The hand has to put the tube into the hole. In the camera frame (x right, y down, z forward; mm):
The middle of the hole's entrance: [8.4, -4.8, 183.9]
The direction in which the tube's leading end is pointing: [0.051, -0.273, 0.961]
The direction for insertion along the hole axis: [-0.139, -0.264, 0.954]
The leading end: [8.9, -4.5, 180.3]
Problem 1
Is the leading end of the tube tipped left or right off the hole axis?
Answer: Right
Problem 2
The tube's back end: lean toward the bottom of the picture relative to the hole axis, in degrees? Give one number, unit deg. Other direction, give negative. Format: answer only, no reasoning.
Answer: 0
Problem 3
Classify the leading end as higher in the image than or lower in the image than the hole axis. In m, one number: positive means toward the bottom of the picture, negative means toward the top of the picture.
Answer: -0.0007
